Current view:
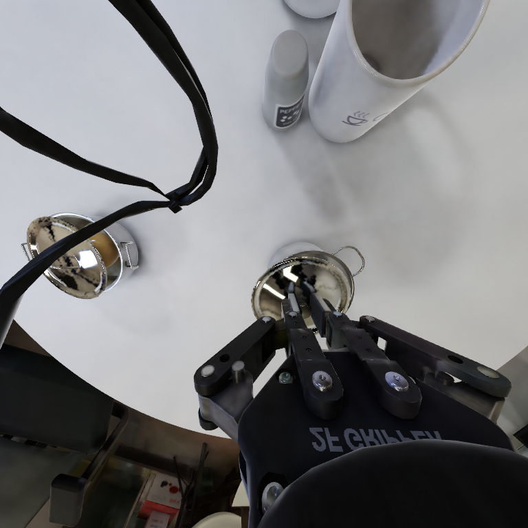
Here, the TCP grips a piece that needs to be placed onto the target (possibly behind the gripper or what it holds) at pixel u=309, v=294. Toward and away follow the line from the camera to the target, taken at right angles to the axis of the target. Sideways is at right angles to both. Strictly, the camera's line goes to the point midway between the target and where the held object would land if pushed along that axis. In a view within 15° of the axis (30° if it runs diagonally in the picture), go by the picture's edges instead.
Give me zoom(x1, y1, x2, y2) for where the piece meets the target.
zoom(210, 170, 430, 390)
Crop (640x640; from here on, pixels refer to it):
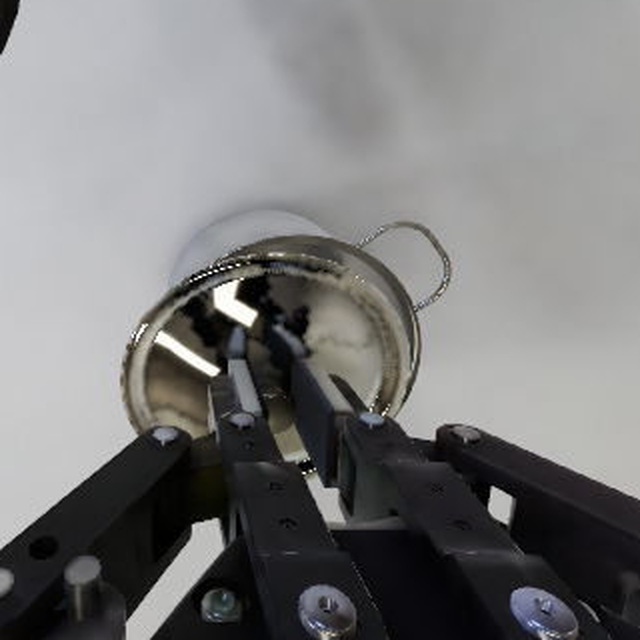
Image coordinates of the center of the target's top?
[289, 361]
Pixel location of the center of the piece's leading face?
[261, 380]
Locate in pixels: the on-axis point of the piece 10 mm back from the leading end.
[266, 398]
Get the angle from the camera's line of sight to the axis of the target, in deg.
29.6
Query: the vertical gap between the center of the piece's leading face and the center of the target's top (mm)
9.7
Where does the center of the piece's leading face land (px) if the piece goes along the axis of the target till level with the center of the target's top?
[256, 367]
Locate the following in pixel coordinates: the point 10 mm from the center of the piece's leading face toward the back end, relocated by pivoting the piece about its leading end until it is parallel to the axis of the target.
[266, 395]
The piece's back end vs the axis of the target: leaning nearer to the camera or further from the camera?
Further
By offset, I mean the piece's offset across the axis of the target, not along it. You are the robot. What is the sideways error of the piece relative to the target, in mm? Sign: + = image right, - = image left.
-11.6 mm
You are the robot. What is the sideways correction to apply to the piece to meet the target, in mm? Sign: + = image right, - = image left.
+11.6 mm
